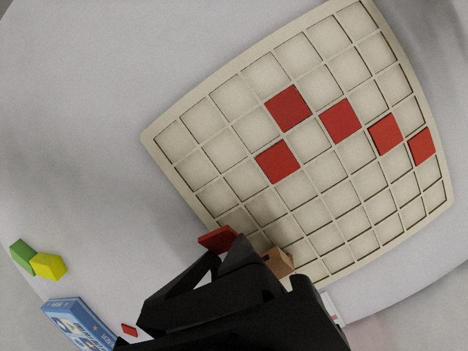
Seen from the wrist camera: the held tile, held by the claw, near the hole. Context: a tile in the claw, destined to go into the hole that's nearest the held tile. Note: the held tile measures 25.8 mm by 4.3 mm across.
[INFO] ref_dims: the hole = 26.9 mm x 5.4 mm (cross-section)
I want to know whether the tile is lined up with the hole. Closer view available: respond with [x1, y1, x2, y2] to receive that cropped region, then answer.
[180, 200, 280, 300]
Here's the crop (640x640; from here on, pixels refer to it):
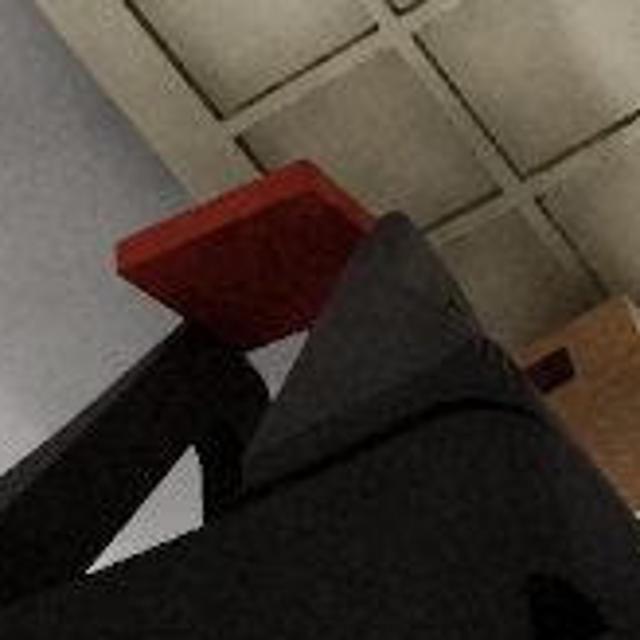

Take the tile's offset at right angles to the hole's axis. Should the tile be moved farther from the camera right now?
No

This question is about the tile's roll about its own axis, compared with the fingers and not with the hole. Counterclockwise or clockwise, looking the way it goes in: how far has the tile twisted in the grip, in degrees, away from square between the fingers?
clockwise, 6 degrees

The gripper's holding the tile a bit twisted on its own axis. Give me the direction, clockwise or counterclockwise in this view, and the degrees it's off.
Clockwise, 6°

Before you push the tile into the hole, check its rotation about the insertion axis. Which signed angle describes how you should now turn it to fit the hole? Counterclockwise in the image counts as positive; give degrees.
+7°

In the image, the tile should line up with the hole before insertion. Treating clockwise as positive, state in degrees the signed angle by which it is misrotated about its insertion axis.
+7°

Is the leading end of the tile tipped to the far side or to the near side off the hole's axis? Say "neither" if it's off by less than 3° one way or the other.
Far side

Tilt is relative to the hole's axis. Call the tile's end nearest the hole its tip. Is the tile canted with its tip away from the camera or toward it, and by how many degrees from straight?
Tip away from the camera, 9°

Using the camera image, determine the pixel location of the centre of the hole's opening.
[484, 410]

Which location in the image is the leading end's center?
[327, 306]

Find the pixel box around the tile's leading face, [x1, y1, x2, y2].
[237, 251, 424, 357]

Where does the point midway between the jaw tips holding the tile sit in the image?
[320, 304]

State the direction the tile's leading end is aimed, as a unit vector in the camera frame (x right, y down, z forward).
[0.50, 0.59, 0.63]

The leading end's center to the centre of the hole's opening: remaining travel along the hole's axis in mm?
28.3 mm

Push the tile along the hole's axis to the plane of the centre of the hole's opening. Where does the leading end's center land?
[452, 402]

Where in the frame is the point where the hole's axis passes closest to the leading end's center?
[360, 313]
